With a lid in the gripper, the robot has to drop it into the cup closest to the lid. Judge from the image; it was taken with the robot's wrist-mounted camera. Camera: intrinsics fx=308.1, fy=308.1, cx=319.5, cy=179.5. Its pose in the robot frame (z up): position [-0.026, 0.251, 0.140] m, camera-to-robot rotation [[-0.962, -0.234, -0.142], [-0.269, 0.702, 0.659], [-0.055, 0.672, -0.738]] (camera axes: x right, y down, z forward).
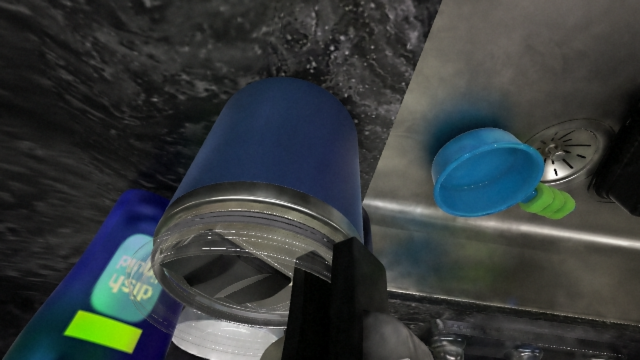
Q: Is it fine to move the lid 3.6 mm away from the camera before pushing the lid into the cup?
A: Yes. It's already straight, so go ahead.
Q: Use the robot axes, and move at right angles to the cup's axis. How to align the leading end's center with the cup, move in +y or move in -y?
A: +y
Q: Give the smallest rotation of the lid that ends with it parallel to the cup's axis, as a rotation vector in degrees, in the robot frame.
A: [0, 0, 0]
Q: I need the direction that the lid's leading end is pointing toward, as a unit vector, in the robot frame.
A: [0.00, 0.01, -1.00]
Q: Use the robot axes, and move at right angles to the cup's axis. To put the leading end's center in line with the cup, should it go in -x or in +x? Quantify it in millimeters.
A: 0.2 mm -x
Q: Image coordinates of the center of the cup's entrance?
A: (260, 269)
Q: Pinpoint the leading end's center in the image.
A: (259, 271)
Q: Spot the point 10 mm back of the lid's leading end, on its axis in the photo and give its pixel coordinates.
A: (254, 294)
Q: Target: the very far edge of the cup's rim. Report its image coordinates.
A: (250, 311)
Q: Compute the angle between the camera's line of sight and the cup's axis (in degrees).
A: 60
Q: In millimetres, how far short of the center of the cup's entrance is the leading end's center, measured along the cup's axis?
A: 2.8 mm
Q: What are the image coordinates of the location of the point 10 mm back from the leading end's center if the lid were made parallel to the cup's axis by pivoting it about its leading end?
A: (254, 294)
